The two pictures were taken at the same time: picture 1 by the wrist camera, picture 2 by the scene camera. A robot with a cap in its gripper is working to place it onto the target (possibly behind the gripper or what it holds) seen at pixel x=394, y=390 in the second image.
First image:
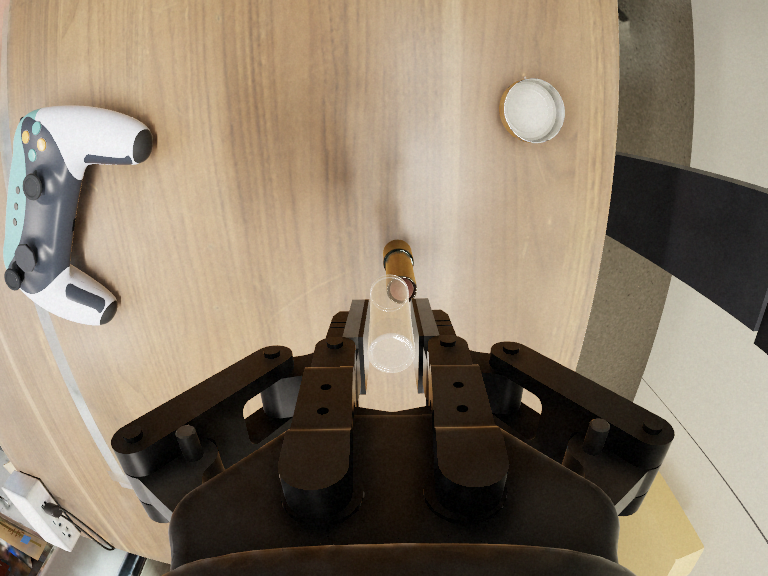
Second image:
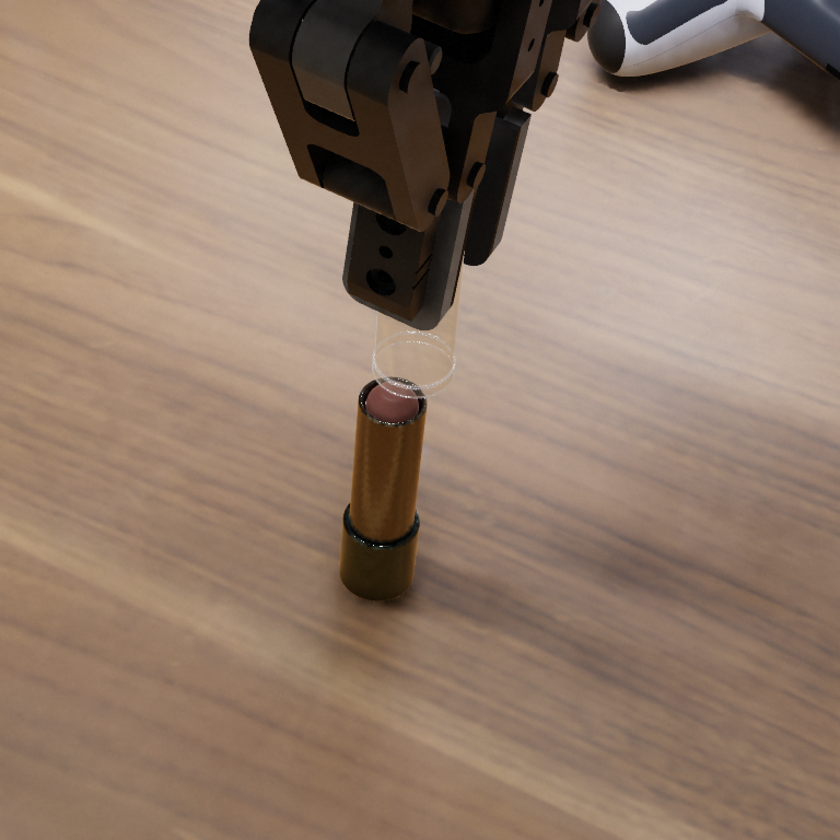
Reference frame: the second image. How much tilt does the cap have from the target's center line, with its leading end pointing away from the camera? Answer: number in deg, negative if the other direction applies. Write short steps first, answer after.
Leading end at (413, 369)
10 mm back along its center line: (416, 335)
If it were straight, that would be at (417, 336)
The difference has a component of 0.4 px farther from the camera
At about 3.2 px/mm, that's 0.4 / 3.2 = 0.1 mm
Its tail end leans asin(0.1 / 10) = 1° that way, so its leading end points closer to the camera
So: -1
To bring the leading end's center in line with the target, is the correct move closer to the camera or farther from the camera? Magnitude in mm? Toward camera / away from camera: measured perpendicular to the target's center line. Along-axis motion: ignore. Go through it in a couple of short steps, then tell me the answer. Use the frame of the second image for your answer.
The second image: leading end at (413, 369), target at (394, 390)
The first image: leading end at (389, 291), target at (402, 292)
Let g be the gap along the axis, d the offset away from the second image's camera, and s the offset to the right in the second image
s ≈ 3.7 mm
In the second image it looks 4.8 mm out along the axis: 0.71 g + 0.7 d = 4.8
In the first image it looks -6.0 mm across the axis (right is positive): -0.96 d - 0.29 s = -6.0
Solving: g = 1.7 mm, d = 5.1 mm
So: 5.1 mm closer
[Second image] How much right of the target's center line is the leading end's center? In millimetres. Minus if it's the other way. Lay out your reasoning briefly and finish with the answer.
Leading end at (413, 369), target at (394, 390)
Gap along the axis ≈ 1.8 mm
Pushed straight on, it lands at (412, 375)
Its miss has a component of 17.3 px right
Scale that way ≈ 4.61 px/mm
Offset = 17.3 / 4.61 = 3.8 mm
So: +3.8
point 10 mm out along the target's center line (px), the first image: (403, 301)
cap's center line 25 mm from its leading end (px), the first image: (390, 317)
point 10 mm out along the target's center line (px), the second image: (397, 357)
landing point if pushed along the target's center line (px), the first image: (389, 290)
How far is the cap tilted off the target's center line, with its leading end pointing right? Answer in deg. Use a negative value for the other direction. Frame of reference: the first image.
0
